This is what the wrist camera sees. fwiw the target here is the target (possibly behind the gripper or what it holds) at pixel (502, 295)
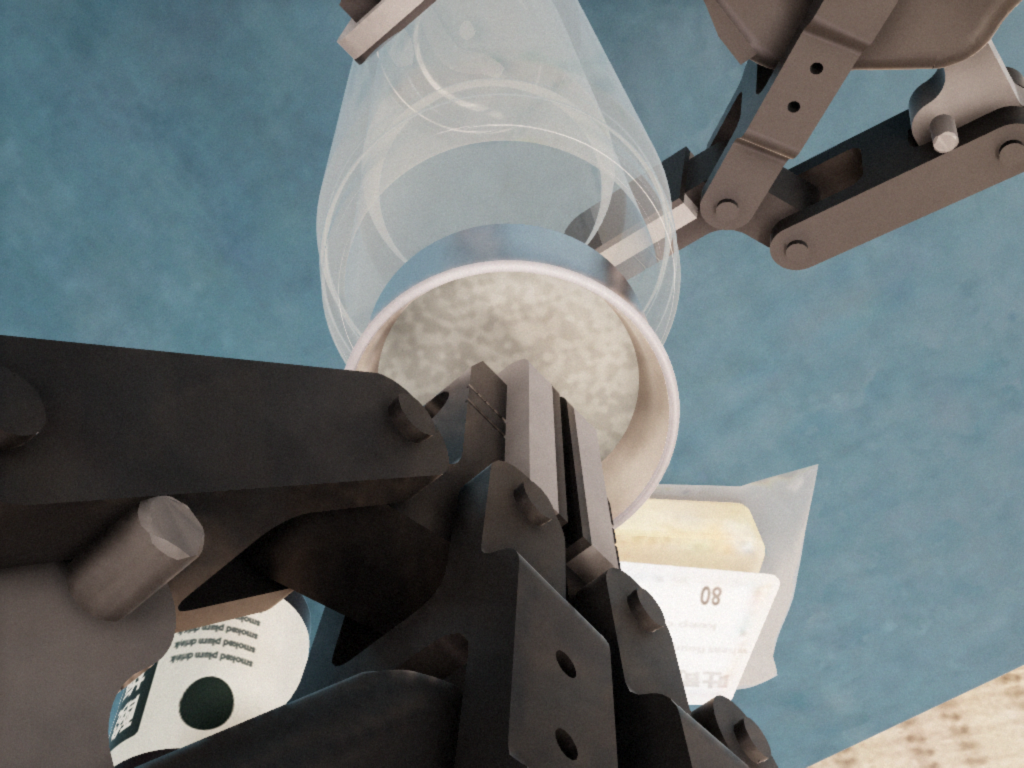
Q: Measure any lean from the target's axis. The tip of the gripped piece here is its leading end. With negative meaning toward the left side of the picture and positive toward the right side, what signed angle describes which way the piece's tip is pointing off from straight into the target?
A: +2.9°
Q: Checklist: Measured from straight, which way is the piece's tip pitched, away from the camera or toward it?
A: The tip is pitched 4.3° away from the camera.
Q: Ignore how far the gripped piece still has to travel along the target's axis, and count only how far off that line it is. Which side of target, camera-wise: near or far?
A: Far.
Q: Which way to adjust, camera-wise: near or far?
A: Near.
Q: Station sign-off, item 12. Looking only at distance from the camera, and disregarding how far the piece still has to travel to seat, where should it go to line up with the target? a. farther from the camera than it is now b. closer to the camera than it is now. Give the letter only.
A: b
